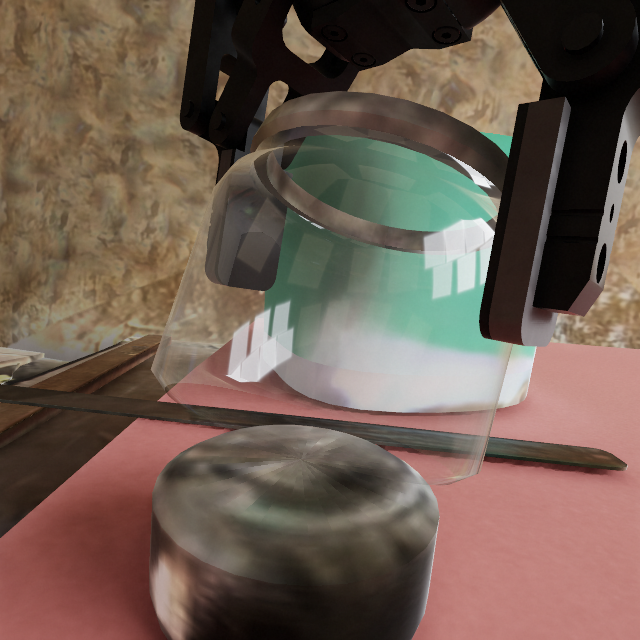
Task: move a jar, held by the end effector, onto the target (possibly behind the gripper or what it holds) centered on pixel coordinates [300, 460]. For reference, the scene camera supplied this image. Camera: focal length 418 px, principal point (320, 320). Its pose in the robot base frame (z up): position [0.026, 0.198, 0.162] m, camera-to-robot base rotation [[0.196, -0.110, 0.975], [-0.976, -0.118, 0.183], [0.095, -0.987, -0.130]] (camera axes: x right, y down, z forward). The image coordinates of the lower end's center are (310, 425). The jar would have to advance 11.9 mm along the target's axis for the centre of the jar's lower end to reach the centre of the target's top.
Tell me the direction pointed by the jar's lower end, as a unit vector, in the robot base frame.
[-0.26, 0.15, -0.95]
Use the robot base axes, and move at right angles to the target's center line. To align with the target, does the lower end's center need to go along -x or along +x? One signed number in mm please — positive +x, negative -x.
5.9
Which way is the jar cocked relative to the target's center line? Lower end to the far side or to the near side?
near side
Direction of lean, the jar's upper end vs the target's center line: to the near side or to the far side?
far side
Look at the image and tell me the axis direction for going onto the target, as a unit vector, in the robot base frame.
[0.00, 0.00, -1.00]
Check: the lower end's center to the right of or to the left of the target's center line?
right
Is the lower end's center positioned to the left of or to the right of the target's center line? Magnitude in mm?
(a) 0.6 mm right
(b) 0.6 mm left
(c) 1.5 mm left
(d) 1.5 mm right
d
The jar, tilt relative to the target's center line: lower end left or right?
left
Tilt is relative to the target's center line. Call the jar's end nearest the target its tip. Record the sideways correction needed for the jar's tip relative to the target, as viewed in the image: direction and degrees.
Right, 12°
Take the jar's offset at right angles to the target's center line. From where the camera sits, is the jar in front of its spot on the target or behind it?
in front
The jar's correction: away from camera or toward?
Away from the camera.
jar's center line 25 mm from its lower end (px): (340, 325)
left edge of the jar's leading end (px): (166, 381)
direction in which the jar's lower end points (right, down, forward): [-0.29, 0.95, -0.10]
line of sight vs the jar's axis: 82°
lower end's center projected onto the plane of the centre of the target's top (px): (305, 472)
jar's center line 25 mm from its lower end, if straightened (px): (320, 321)
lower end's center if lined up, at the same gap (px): (305, 415)
